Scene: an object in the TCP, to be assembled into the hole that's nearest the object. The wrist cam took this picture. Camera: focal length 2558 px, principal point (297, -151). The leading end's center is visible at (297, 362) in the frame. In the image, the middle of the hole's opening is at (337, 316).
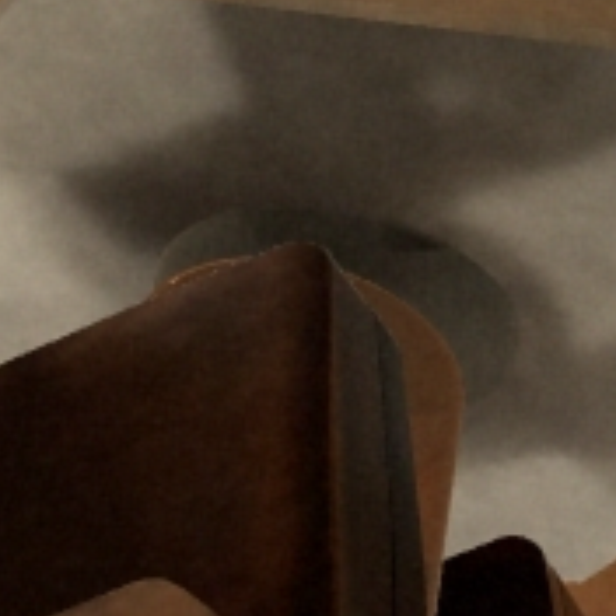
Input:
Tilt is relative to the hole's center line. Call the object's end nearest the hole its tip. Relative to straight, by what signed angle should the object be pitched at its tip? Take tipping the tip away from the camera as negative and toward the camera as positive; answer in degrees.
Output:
+6°
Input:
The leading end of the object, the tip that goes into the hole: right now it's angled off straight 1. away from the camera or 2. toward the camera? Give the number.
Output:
1
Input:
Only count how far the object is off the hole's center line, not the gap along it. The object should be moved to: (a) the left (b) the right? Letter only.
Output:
b
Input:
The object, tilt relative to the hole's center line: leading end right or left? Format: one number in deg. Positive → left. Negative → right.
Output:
-1
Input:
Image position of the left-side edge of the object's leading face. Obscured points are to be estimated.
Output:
(130, 324)
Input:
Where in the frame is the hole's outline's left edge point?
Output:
(153, 278)
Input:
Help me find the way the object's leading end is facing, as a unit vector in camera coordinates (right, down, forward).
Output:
[0.18, -0.63, 0.75]
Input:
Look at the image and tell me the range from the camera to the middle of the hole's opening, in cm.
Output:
14.0 cm
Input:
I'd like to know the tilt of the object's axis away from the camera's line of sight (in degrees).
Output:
52 deg
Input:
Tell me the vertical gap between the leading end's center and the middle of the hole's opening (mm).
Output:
2.3 mm
